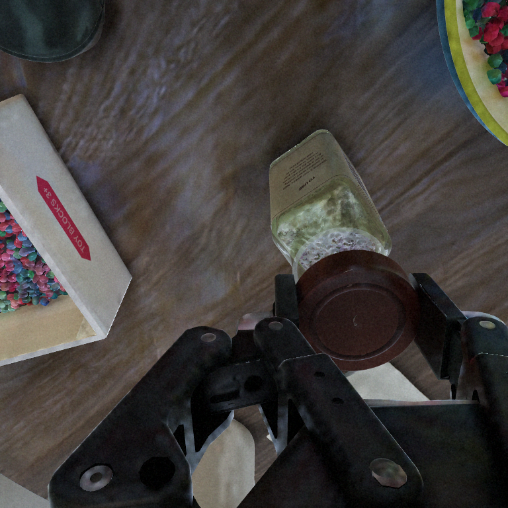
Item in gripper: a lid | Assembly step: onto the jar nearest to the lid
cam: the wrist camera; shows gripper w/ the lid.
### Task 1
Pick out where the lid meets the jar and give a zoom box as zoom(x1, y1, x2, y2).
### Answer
zoom(280, 200, 470, 390)
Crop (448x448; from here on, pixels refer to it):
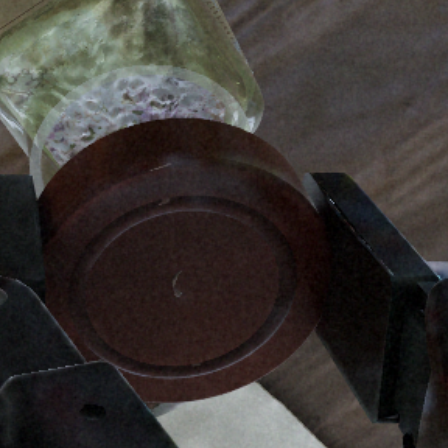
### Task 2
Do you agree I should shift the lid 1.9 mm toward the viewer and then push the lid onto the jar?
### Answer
Not yet. Swing the lid's back end 2.5° away from the viewer, pivoting on its leading end. Then make that move, and guide it straight on.
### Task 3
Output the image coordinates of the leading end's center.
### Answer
(166, 242)
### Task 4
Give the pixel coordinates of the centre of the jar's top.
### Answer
(140, 161)
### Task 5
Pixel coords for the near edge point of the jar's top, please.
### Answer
(115, 68)
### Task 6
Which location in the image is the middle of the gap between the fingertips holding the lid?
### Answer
(158, 228)
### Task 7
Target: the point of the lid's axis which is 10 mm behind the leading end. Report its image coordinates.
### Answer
(178, 282)
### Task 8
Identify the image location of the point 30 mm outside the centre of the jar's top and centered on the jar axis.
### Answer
(171, 275)
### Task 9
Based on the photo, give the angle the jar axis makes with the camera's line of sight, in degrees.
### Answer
35.4°
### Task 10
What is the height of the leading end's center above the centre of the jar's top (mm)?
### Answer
20.2 mm
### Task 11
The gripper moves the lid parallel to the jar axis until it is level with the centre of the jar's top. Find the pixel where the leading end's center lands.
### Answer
(146, 169)
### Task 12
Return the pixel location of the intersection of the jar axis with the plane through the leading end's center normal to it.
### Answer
(160, 234)
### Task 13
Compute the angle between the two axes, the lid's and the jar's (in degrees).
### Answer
2.6°
